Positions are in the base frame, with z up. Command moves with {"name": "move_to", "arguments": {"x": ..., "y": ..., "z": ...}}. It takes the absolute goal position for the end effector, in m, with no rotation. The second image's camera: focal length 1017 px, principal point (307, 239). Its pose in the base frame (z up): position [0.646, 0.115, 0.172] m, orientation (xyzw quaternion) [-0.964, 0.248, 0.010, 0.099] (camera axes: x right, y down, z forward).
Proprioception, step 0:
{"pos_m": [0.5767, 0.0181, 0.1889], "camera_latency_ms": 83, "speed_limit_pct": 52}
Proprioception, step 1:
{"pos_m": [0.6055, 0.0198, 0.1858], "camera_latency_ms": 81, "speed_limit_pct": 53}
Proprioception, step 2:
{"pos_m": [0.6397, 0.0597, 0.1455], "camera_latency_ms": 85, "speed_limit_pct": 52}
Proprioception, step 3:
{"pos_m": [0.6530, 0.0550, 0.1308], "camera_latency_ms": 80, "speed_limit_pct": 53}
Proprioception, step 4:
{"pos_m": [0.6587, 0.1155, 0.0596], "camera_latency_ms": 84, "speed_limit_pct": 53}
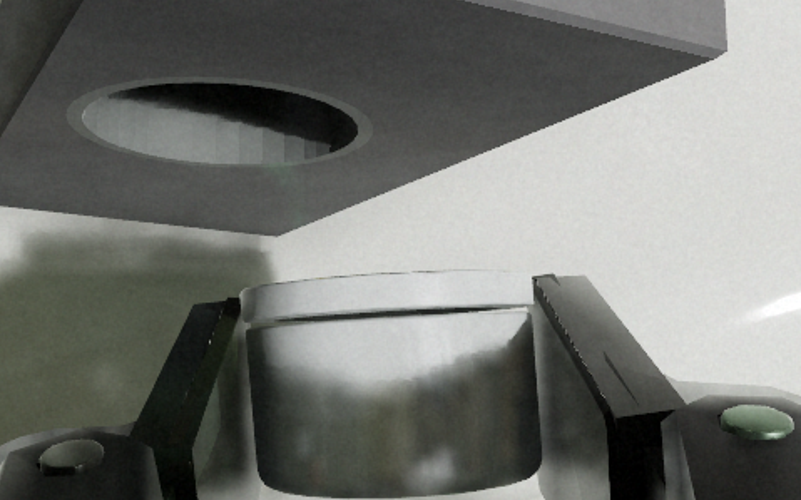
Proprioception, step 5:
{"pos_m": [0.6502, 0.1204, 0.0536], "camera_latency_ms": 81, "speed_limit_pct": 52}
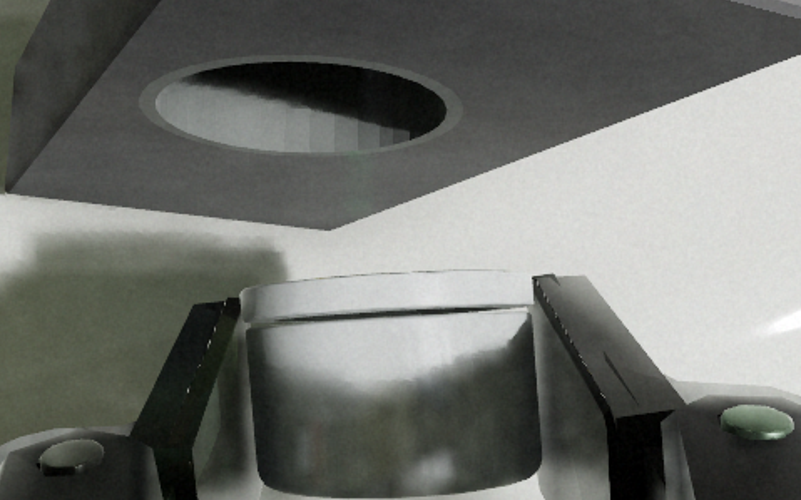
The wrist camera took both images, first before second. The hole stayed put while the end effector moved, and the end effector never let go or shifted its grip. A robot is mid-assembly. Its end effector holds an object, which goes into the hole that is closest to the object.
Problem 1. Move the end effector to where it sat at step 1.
{"name": "move_to", "arguments": {"x": 0.6055, "y": 0.0198, "z": 0.1858}}

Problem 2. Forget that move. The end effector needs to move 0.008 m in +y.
{"name": "move_to", "arguments": {"x": 0.6502, "y": 0.1284, "z": 0.0536}}
